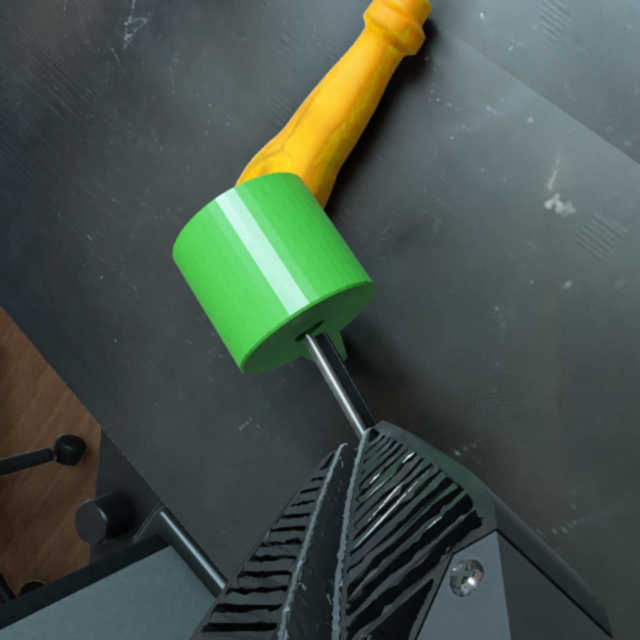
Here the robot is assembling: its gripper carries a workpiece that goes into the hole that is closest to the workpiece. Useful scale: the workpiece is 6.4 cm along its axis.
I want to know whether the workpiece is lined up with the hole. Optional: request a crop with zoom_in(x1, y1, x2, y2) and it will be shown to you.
zoom_in(230, 250, 440, 460)
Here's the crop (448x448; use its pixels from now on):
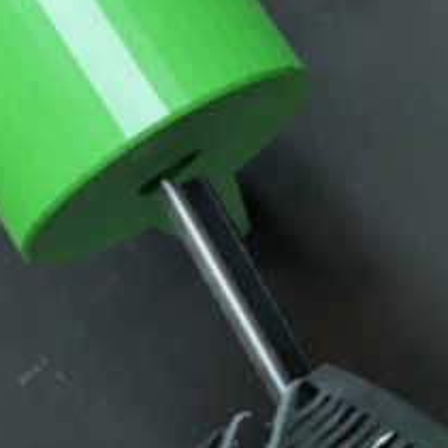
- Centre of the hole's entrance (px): (171, 173)
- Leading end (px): (175, 175)
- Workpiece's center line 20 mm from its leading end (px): (275, 351)
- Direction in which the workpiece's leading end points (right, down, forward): [-0.48, -0.84, 0.24]
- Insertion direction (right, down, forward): [-0.53, -0.81, 0.24]
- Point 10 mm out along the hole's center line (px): (222, 252)
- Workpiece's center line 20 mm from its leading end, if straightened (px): (285, 345)
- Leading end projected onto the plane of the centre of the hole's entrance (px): (161, 153)

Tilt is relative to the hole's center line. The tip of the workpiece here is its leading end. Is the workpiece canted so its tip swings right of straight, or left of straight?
Right

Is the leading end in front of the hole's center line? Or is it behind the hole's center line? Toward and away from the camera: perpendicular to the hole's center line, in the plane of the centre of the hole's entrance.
In front
